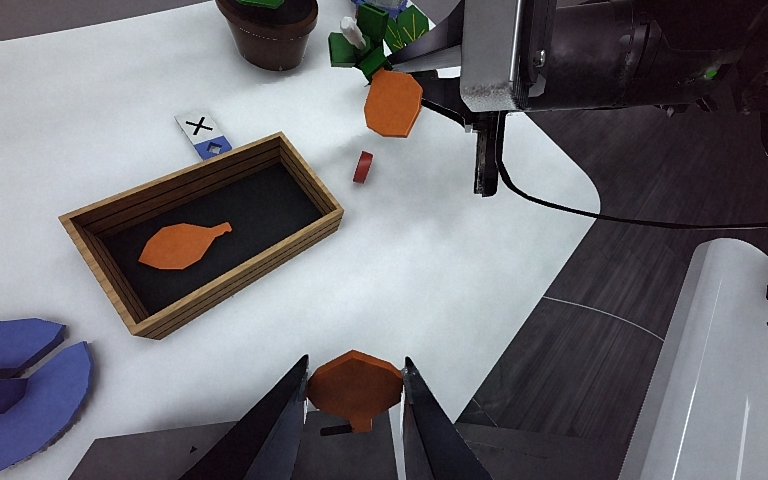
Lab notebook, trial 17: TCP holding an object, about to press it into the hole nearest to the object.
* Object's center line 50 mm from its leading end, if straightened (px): x=355, y=341
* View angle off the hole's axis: 28.6°
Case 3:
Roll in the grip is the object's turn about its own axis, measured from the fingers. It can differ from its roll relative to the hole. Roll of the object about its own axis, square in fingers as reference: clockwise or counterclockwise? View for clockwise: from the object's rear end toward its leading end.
Counterclockwise
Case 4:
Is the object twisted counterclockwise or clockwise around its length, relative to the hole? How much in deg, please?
Clockwise, 3.2°
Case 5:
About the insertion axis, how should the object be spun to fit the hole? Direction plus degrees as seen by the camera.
CCW 3.2°
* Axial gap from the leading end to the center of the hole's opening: 21 mm
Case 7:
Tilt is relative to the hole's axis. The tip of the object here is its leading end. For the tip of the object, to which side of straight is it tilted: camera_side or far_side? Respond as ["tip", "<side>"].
["tip", "far_side"]
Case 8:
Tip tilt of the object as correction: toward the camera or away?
As correction, the tip should be tilted 10.1° toward the camera.
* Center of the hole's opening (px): x=345, y=429
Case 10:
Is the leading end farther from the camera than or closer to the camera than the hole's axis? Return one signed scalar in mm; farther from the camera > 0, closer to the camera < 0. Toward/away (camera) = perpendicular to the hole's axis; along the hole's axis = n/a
-12
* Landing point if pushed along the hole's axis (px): x=364, y=454
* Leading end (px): x=361, y=428
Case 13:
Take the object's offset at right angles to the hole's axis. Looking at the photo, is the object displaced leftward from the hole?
No
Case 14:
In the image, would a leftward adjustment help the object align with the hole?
Yes
